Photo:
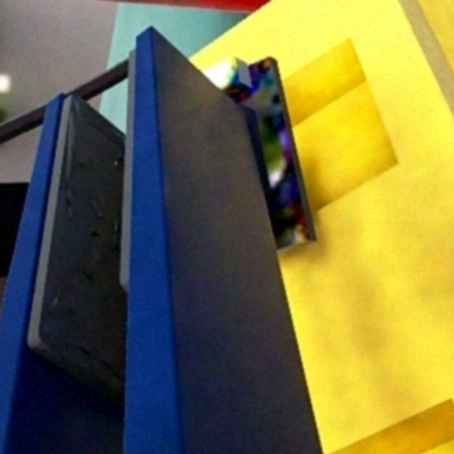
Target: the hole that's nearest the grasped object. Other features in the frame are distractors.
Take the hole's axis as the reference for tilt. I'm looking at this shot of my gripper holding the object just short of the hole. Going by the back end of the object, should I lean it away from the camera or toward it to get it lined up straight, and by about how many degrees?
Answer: Away from the camera, 17°
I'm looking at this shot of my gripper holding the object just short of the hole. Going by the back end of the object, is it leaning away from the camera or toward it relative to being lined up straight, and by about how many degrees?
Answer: Toward the camera, 17°
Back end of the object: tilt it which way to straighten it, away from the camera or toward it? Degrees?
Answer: Away from the camera, 17°
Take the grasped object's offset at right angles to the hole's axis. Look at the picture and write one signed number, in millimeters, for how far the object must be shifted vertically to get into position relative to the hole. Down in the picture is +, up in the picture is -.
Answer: -17.1 mm
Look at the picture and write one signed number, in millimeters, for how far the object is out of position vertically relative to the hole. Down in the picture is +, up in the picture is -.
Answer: +17.1 mm
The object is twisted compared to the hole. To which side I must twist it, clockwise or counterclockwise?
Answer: Counterclockwise
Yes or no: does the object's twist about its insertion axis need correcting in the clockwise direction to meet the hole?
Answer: No
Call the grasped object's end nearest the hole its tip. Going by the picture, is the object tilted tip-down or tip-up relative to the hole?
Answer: tip-up
